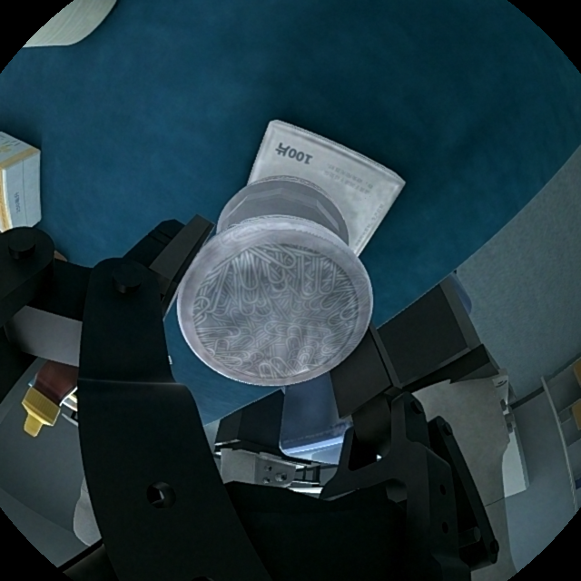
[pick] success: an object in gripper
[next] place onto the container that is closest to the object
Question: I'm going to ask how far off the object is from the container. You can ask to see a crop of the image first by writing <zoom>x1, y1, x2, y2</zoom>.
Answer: <zoom>90, 140, 400, 450</zoom>
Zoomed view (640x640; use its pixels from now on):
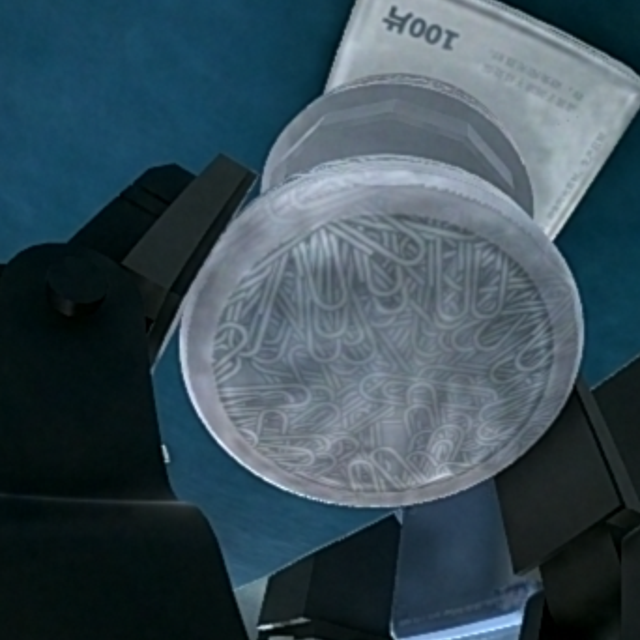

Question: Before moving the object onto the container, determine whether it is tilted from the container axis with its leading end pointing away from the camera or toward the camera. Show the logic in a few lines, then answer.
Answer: Leading end at (382, 343)
10 mm back along its center line: (386, 381)
If it were straight, that would be at (373, 390)
The difference has a component of 9.8 px toward the camera
At about 4.25 px/mm, that's 9.8 / 4.25 = 2.3 mm
Its back end leans asin(2.3 / 10) = 13° that way, so its leading end points away from the camera
Answer: Away

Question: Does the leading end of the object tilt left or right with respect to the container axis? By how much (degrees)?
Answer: 9° left
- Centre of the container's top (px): (388, 238)
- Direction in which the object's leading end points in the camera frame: [-0.11, -0.50, 0.86]
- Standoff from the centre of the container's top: 31.0 mm
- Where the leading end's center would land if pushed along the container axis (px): (402, 239)
